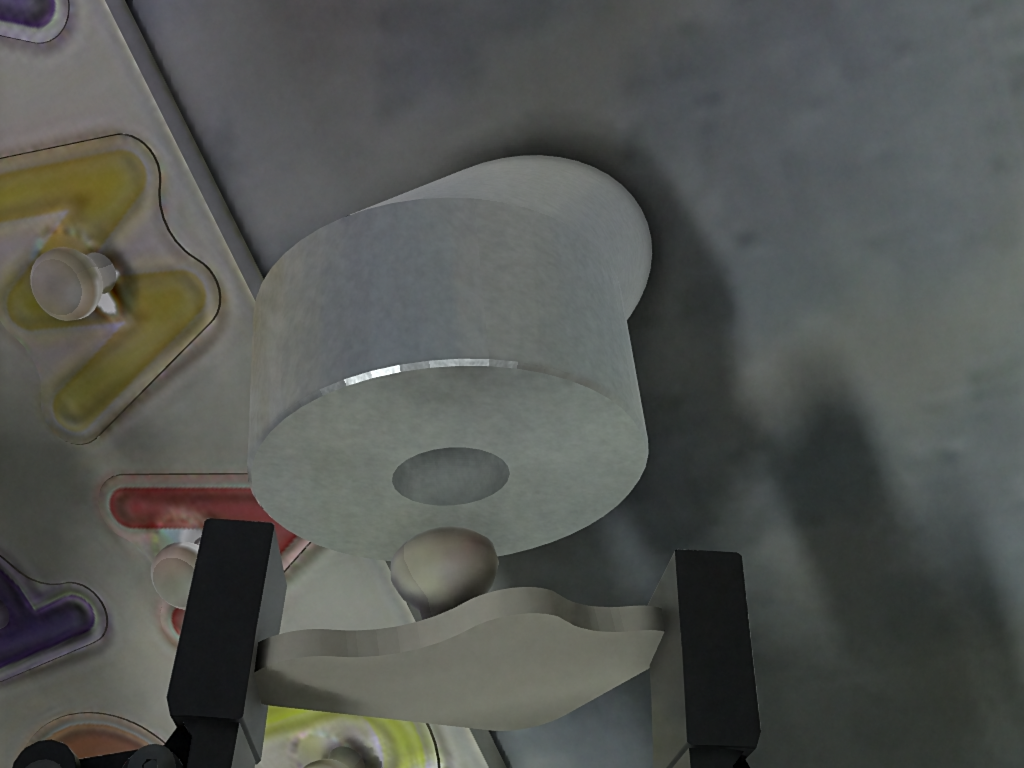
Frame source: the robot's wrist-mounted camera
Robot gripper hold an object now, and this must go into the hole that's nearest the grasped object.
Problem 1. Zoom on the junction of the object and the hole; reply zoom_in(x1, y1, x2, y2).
zoom_in(220, 230, 700, 710)
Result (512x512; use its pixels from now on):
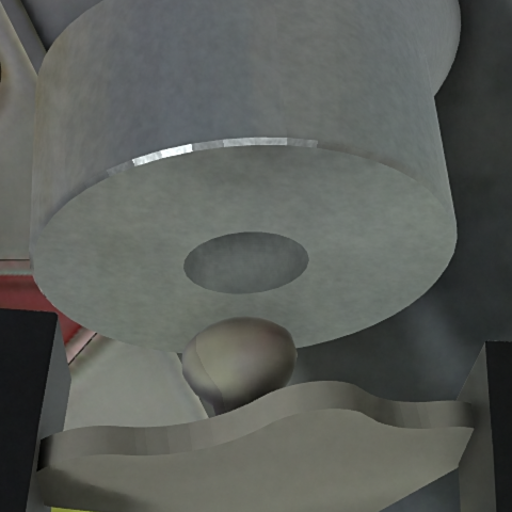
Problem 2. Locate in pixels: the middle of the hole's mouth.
(246, 264)
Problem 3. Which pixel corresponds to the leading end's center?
(234, 330)
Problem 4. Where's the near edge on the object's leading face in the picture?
(232, 307)
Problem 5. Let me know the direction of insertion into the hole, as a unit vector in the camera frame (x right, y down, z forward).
[-0.09, -0.83, 0.55]
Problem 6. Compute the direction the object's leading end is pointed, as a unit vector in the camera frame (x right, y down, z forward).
[-0.18, -0.80, 0.57]
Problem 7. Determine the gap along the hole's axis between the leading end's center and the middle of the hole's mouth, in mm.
12.7 mm
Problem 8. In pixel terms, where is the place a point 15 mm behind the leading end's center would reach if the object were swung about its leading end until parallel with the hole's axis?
(242, 461)
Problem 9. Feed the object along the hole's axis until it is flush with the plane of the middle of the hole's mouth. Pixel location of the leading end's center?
(228, 231)
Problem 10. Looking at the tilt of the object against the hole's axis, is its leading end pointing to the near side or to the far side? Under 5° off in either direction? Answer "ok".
ok
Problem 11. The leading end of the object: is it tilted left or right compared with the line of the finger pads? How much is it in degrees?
Left, 11.9°
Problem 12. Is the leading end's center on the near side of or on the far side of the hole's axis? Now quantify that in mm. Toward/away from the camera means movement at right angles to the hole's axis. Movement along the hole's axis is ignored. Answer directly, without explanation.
Near side, 7.9 mm
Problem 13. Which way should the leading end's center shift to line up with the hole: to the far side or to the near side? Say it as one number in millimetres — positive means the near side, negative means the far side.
-7.9
